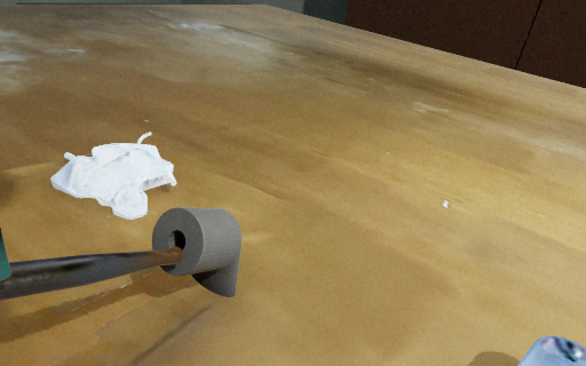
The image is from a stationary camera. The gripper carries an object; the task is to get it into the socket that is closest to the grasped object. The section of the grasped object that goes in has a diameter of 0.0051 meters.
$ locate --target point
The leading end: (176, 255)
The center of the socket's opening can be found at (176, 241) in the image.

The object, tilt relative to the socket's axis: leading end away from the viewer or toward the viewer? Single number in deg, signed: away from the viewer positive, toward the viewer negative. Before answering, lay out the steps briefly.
Leading end at (176, 255)
30 mm back along its center line: (88, 268)
If it were straight, that would be at (88, 265)
The difference has a component of 0.9 px away from the viewer
At about 2.88 px/mm, that's 0.9 / 2.88 = 0.3 mm
Its back end leans asin(0.3 / 30) = 1° that way, so its leading end points toward the viewer
So: -1
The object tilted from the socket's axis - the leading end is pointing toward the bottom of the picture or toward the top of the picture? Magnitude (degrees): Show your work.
Leading end at (176, 255)
30 mm back along its center line: (88, 268)
If it were straight, that would be at (88, 265)
The difference has a component of 2.7 px toward the bottom of the picture
At about 4.29 px/mm, that's 2.7 / 4.29 = 0.6 mm
Its back end leans asin(0.6 / 30) = 1° that way, so its leading end points toward the top of the picture
So: 1° up
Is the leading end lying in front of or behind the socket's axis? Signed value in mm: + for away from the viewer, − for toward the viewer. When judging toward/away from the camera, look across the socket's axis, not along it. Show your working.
Leading end at (176, 255), socket at (176, 241)
Gap along the axis ≈ 2.8 mm
Pushed straight in, it lands at (183, 254)
Its miss has a component of 5.6 px toward the viewer
Scale that way ≈ 2.56 px/mm
Offset = 5.6 / 2.56 = 2.2 mm
So: -2.2
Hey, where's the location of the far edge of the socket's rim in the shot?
(167, 242)
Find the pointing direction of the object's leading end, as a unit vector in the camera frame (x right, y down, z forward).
[0.47, 0.04, 0.88]
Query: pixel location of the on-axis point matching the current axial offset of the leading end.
(170, 242)
